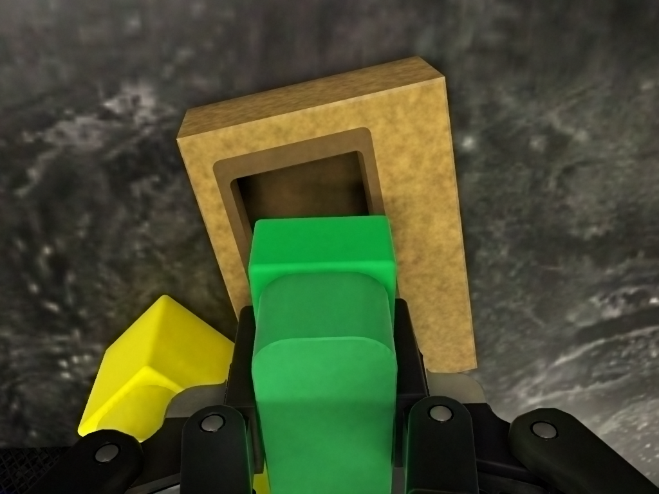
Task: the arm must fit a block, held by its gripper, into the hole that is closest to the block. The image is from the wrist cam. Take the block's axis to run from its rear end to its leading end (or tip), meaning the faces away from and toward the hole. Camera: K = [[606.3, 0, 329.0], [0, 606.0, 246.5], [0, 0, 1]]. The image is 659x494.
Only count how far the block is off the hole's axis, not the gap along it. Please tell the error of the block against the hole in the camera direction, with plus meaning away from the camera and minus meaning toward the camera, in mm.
+6.4 mm
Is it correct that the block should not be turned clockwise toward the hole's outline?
Yes
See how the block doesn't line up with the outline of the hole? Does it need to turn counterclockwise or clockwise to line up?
counterclockwise
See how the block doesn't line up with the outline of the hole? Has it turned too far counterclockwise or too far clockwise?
clockwise
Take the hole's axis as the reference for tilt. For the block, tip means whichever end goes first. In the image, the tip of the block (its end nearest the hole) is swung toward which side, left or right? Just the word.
right
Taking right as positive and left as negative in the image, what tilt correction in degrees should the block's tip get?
-7°
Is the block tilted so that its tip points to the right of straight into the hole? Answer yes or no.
yes
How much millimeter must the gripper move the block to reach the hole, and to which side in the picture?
1.1 mm to the right
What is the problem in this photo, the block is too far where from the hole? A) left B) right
A
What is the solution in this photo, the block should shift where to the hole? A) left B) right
B
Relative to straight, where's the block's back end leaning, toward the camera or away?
It's leaning away from the camera.
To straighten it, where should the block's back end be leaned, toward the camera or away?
It should be leaned toward the camera.
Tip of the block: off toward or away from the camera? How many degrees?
Toward, 8°
